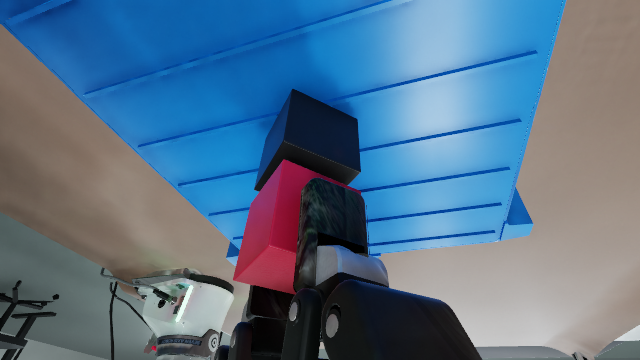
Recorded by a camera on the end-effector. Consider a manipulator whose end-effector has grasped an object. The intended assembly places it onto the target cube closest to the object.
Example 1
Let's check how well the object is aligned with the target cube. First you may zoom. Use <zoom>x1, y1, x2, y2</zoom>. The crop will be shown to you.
<zoom>220, 70, 390, 240</zoom>
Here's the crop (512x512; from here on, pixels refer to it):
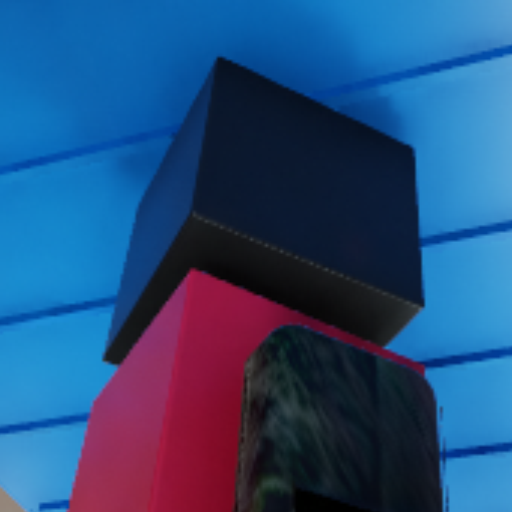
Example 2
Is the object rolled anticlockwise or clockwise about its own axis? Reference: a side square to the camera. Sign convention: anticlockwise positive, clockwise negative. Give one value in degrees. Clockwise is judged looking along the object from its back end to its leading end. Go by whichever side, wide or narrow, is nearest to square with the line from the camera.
-24
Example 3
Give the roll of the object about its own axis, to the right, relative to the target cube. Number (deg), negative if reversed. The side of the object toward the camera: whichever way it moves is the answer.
2
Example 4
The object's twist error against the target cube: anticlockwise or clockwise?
The twist error is clockwise.
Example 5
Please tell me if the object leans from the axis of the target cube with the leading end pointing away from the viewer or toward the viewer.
Toward
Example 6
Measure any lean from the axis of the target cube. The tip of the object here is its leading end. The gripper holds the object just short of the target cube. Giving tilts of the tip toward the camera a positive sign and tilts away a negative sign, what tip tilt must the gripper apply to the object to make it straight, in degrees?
-2°
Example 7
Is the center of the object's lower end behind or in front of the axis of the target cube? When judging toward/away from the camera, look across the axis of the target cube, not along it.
Behind
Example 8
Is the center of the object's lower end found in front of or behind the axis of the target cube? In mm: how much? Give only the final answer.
3 mm behind
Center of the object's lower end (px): (252, 383)
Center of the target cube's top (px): (256, 336)
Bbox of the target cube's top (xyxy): [99, 211, 428, 432]
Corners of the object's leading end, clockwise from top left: (192, 265), (427, 363), (297, 471), (92, 401)
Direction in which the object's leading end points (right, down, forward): [0.05, -0.78, 0.63]
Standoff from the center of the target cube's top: 7 mm
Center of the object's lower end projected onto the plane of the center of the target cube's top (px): (255, 347)
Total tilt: 2 degrees
